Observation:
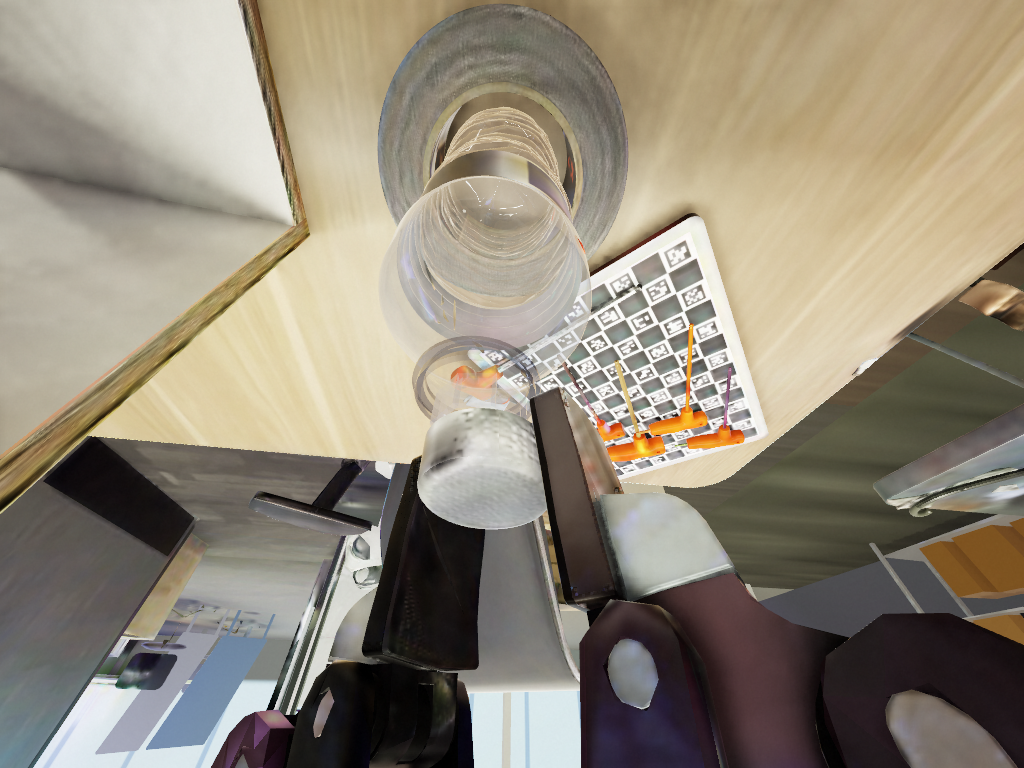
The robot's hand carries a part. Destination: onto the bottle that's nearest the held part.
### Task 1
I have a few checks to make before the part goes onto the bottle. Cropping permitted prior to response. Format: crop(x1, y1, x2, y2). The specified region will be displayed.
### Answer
crop(370, 330, 570, 530)
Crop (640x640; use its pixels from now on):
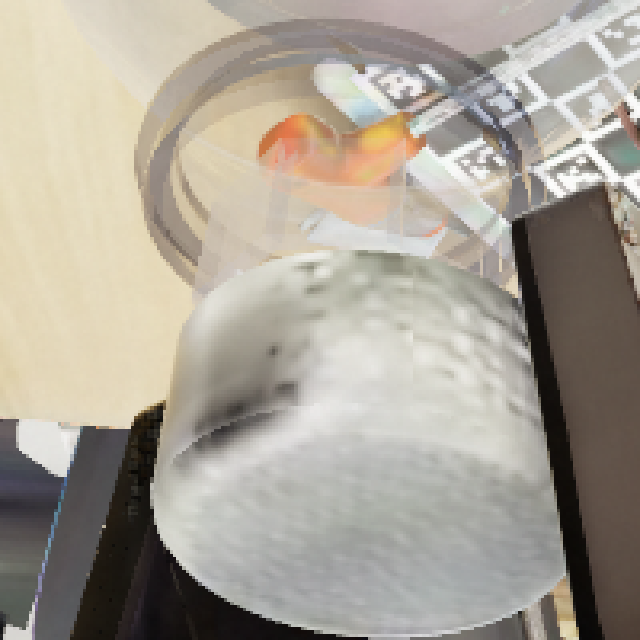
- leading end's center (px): (374, 386)
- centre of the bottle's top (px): (354, 330)
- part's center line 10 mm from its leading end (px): (363, 522)
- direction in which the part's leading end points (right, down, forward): [0.01, -0.66, 0.75]
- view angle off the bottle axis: 54°
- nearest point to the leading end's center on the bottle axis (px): (351, 360)
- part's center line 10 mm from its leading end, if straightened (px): (363, 528)
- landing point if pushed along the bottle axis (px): (376, 356)
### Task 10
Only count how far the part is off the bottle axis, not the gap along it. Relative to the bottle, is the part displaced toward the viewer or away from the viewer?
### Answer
Away from the viewer
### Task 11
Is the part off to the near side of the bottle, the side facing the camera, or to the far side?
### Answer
far
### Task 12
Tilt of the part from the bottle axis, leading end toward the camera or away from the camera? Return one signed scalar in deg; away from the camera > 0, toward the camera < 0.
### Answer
4
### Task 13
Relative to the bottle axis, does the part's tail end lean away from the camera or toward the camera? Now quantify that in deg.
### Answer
toward, 4°
